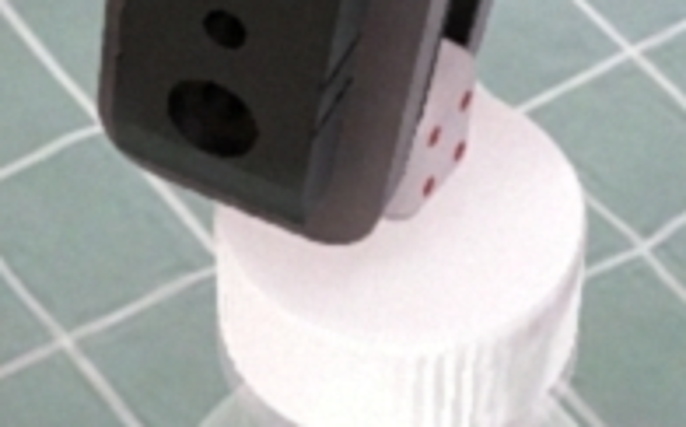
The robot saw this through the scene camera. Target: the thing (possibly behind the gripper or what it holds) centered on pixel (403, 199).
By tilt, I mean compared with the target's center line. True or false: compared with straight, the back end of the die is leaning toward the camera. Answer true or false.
false
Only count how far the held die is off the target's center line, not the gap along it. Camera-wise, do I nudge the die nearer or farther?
farther
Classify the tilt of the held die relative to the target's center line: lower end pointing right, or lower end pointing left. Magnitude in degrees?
Left, 3°
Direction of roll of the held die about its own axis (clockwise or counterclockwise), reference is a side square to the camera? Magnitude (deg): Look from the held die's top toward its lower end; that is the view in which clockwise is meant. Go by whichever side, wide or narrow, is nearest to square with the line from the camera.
Clockwise, 26°
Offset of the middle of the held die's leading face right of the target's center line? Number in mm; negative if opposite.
-2.2
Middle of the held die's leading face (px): [376, 170]
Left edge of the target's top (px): [215, 190]
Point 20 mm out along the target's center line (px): [410, 14]
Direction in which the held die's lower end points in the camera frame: [-0.18, 0.65, 0.74]
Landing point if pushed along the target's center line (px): [376, 204]
